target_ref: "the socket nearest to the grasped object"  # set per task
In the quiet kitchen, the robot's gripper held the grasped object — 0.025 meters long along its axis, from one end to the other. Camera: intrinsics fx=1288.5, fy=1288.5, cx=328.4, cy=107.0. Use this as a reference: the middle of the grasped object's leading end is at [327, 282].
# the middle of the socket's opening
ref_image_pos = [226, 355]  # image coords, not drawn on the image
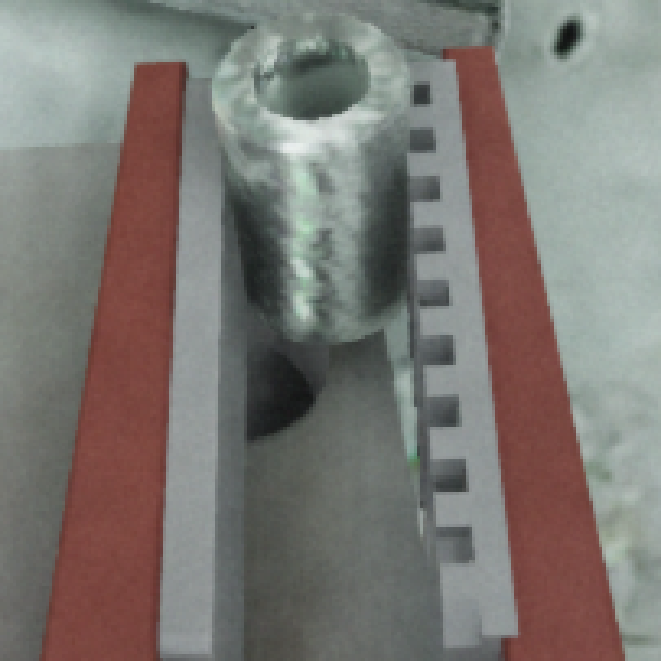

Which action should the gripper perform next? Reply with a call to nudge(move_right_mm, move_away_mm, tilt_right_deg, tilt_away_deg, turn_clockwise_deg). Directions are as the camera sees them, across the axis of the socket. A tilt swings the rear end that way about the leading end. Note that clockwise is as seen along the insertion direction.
nudge(-8.2, -1.1, 7, -4, 0)
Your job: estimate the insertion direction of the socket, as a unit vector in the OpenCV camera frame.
[-0.07, 0.60, 0.80]
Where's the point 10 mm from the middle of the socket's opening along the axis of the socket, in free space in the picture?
[227, 302]
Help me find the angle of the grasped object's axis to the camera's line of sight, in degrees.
33
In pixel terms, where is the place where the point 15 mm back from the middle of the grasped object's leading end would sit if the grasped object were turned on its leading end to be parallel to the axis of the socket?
[341, 182]
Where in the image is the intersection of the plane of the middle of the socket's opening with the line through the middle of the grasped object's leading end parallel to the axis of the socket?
[318, 350]
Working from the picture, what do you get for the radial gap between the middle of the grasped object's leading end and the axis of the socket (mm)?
8
